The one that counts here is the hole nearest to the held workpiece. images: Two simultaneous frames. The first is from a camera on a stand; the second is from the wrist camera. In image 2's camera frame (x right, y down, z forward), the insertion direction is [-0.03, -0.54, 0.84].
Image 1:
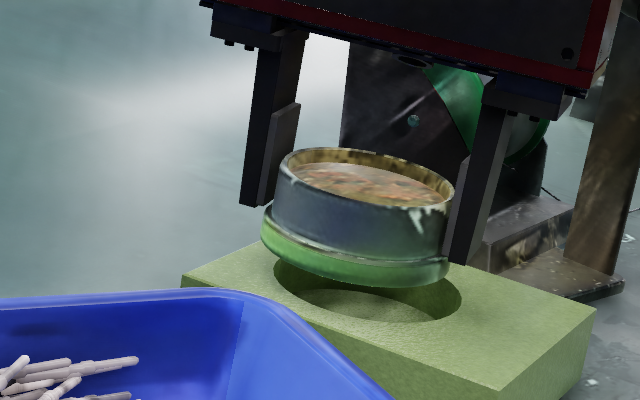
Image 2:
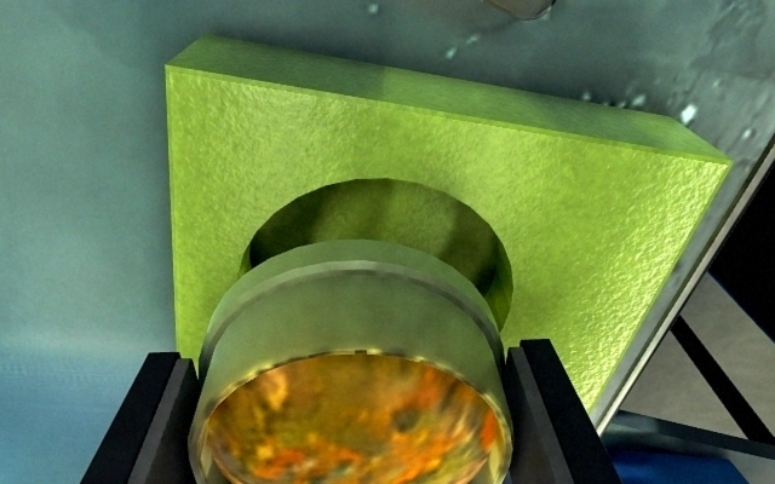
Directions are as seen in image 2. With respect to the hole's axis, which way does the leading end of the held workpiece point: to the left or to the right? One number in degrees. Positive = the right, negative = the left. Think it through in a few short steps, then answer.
Leading end at (354, 358)
30 mm back along its center line: (354, 461)
If it were straight, that would be at (351, 461)
The difference has a component of 2.3 px to the right
At about 4.79 px/mm, that's 2.3 / 4.79 = 0.5 mm
Its rear end leans asin(0.5 / 30) = 1° that way, so its leading end points to the left
Final answer: -1
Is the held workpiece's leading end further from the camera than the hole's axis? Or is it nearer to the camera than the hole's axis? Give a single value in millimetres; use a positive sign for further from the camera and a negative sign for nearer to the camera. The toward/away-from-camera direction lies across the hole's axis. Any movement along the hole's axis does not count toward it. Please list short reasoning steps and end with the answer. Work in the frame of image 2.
Image 2: leading end at (354, 358), hole at (376, 302)
Image 1: leading end at (354, 251), hole at (367, 283)
Let g be the gap along the axis, d the offset away from image 2's camera, and s the offset to the right in image 2
s ≈ -5.6 mm
In image 2 it looks 14.1 mm out along the axis: 0.63 g + 0.78 d + 0.02 s = 14.1
In image 1 it looks 10.9 mm out along the axis: 0.93 g - 0.34 d - 0.09 s = 10.9
Solving: g = 13.8 mm, d = 7.1 mm
Final answer: 7.1
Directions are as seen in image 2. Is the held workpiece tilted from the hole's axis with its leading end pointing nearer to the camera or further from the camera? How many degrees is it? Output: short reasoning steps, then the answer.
If it were straight, the held workpiece would be seen about 45° from end-on
It's seen about 45° from end-on
Its rear end leans 45 - 45 = 0°
Final answer: 0°
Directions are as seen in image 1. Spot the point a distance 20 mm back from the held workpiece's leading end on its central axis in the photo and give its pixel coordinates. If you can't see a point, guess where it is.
(363, 203)
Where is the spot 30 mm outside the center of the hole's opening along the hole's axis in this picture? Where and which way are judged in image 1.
(380, 211)
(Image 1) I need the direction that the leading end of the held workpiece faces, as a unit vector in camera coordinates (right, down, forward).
[-0.17, 0.93, 0.31]
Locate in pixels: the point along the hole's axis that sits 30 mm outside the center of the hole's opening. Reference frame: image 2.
(378, 387)
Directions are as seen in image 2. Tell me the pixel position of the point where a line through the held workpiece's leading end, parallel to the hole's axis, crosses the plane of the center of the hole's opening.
(355, 322)
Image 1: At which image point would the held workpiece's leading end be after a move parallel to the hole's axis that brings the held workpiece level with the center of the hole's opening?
(348, 284)
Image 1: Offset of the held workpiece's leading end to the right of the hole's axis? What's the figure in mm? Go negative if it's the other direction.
-7.3
